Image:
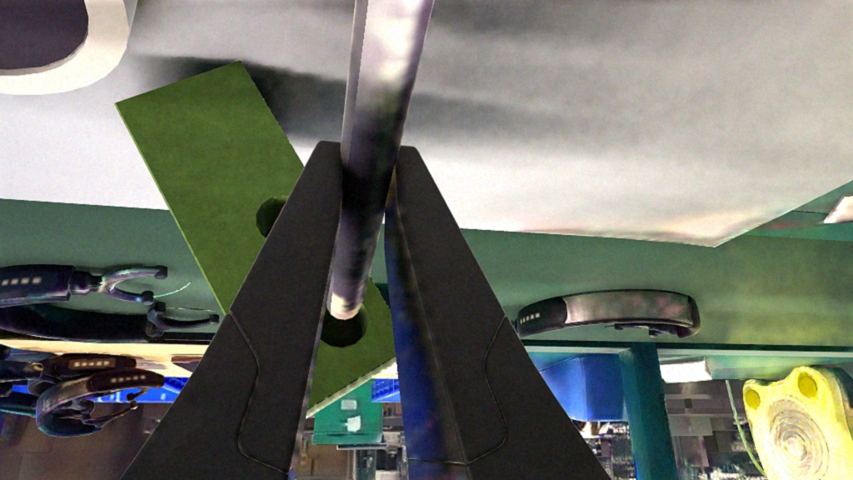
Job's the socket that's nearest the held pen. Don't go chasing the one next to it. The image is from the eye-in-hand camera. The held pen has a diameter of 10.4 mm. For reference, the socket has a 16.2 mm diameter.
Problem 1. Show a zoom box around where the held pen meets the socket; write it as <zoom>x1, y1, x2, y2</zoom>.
<zoom>290, 230, 420, 360</zoom>
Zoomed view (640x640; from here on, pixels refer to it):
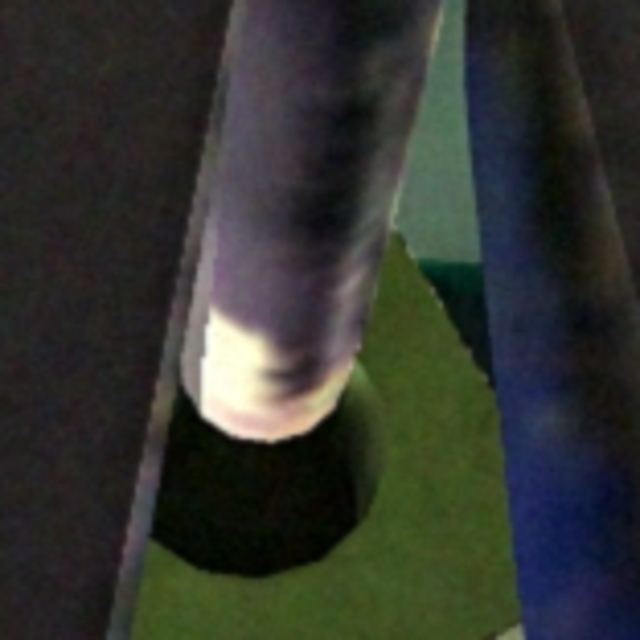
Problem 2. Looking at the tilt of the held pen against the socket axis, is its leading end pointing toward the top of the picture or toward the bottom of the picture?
down
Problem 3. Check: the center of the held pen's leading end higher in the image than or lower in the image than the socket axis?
higher
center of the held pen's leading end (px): (264, 368)
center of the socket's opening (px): (253, 443)
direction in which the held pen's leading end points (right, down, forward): [-0.19, 0.45, 0.87]
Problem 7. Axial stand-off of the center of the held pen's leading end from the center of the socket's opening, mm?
Hard to tell from nearly end-on: roughly 0 to 15 mm. A look from the side would help.
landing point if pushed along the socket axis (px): (257, 401)
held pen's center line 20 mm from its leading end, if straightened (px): (283, 270)
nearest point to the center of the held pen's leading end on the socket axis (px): (259, 412)
